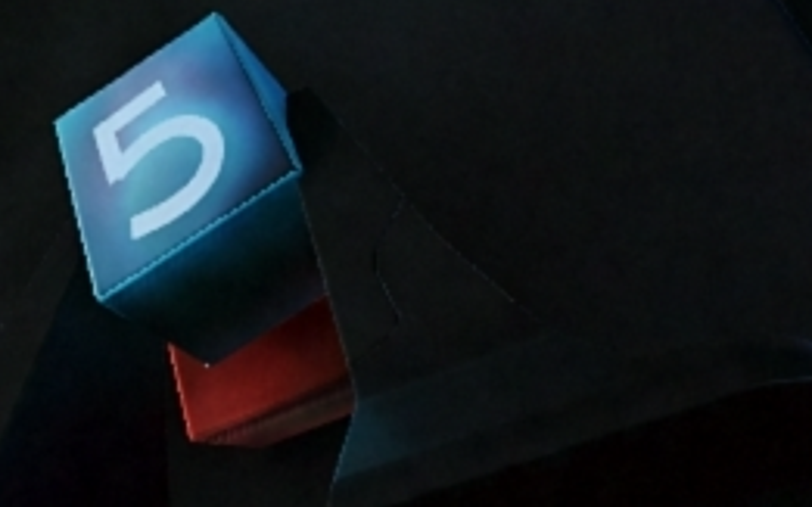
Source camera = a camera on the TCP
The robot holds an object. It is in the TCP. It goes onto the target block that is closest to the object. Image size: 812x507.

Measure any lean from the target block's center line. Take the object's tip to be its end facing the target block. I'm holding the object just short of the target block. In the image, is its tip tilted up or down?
Down
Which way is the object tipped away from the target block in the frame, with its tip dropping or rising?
dropping
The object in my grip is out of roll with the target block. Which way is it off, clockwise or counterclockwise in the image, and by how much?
Counterclockwise, by 9.0°.
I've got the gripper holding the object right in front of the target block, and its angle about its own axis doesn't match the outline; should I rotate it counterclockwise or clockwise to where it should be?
Rotate it 9.0° clockwise.
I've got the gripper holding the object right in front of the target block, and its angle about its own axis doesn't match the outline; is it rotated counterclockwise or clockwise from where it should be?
It's rotated 9.0° counterclockwise from where it should be.
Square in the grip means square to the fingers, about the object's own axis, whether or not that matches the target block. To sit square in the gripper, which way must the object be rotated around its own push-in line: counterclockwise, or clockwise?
It must be rotated clockwise, by 10.8 degrees.
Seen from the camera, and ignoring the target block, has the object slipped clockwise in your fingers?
No
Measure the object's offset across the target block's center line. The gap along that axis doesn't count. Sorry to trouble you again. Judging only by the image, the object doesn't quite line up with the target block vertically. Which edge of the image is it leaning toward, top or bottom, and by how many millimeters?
Top, 10.3 mm
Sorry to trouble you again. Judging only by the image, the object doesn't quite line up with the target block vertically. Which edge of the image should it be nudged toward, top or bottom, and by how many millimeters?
Bottom, 10.3 mm
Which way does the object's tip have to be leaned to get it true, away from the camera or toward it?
Away
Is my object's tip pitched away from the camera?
No.
